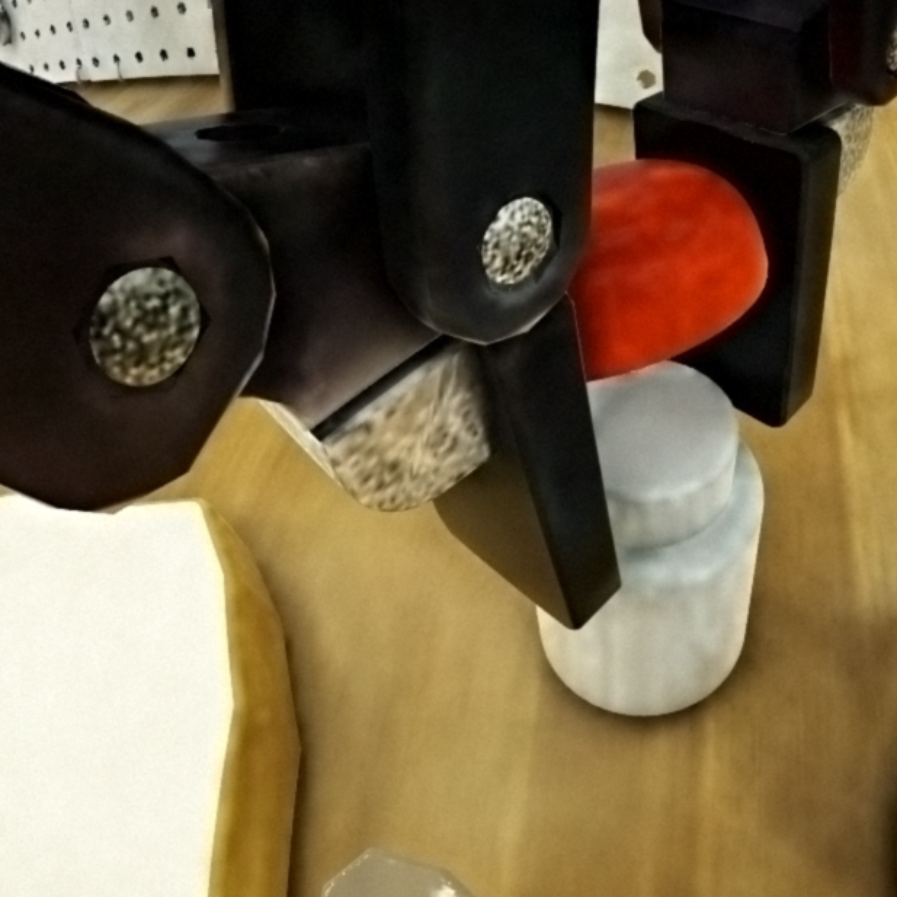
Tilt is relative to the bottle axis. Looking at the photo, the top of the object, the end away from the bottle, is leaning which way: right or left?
left
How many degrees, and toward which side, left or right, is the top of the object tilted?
15.4 degrees, left
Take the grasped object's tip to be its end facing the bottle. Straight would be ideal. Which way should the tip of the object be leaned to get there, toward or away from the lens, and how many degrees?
Away from the lens, 12.9°
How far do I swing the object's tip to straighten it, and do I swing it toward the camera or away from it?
12.9°, away from the camera
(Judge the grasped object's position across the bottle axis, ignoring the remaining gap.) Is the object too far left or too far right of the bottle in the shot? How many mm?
Left, 2.8 mm
